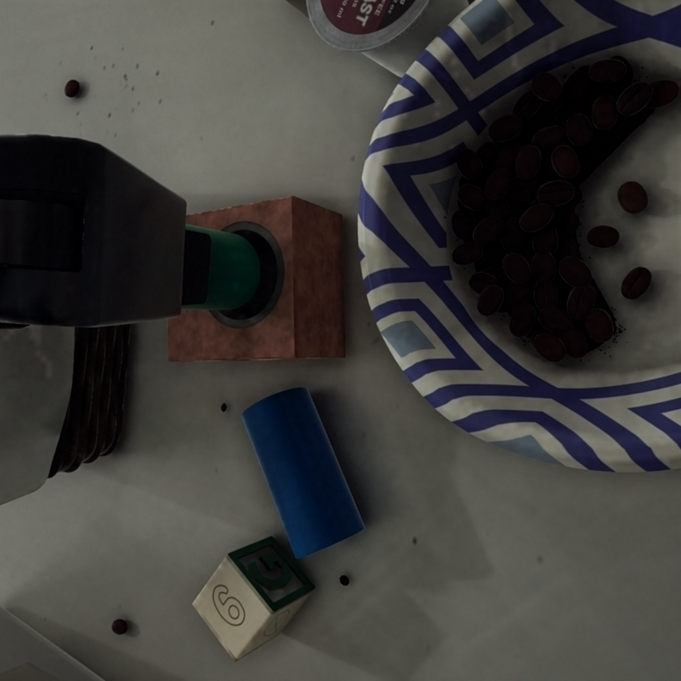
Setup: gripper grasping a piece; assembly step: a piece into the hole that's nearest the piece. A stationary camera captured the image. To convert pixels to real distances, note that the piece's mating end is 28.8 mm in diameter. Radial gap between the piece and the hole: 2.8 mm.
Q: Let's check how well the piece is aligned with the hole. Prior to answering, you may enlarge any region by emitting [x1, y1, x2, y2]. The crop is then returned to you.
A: [110, 180, 300, 370]
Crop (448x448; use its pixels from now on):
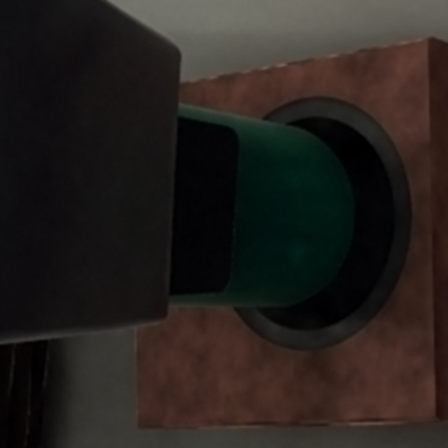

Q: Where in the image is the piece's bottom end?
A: [278, 216]

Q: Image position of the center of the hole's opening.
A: [307, 223]

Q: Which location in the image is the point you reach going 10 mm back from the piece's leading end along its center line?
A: [241, 212]

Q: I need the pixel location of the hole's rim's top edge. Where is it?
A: [324, 117]

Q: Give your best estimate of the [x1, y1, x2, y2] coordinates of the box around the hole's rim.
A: [227, 117, 394, 330]

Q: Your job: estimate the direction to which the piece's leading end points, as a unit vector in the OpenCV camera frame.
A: [0.41, -0.03, 0.91]

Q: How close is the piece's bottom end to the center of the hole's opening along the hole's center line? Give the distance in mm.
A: 4.3 mm

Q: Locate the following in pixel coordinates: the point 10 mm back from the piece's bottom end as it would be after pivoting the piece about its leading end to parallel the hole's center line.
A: [236, 209]

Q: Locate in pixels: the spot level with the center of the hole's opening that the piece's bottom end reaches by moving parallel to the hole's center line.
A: [295, 219]

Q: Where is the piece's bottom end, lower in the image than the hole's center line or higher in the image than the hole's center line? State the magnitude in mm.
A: higher, 0.3 mm

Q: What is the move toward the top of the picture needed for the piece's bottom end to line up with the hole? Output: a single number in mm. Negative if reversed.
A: -0.3

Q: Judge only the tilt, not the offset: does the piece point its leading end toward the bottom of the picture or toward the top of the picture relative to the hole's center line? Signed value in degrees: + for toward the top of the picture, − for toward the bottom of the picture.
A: 1.8

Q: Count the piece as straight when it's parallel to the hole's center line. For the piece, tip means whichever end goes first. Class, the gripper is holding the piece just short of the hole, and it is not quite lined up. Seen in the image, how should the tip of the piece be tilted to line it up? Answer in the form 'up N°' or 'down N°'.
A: down 1.8°

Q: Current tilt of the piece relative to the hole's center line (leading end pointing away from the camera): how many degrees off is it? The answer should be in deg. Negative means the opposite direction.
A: 6.3

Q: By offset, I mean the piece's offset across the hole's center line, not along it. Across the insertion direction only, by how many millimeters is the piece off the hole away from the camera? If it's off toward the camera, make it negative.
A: +2.6 mm

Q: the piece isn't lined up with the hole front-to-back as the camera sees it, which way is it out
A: back, away from the camera
